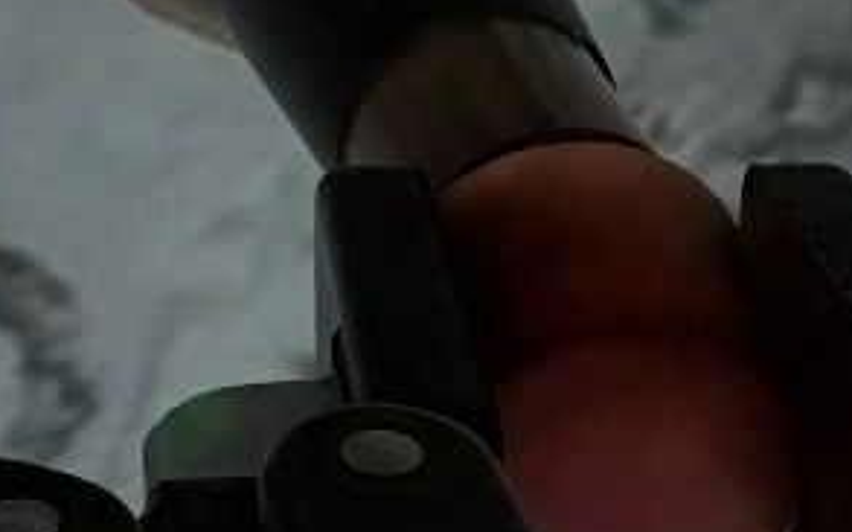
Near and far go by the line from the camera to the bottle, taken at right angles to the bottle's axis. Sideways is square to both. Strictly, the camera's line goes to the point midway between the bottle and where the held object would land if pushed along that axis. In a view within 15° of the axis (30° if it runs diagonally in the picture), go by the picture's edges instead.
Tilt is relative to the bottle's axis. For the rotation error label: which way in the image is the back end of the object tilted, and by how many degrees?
Left, 10°
